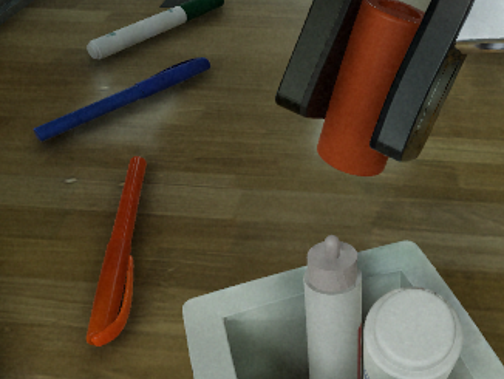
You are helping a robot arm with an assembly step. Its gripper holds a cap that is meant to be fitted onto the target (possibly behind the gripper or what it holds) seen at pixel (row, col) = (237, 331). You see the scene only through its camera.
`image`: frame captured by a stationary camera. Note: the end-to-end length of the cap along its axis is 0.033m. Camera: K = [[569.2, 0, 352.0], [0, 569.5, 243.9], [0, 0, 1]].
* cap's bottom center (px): (350, 157)
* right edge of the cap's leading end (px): (384, 166)
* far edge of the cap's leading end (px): (348, 141)
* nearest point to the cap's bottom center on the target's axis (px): (330, 179)
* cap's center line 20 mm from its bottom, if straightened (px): (350, 74)
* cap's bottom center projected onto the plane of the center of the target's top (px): (350, 214)

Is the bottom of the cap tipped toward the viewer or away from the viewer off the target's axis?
toward

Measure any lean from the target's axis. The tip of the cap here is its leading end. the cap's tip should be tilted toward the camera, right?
no

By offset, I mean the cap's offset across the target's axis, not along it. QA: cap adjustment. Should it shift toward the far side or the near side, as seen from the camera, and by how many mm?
Near side, 8.1 mm

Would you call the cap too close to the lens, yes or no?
No
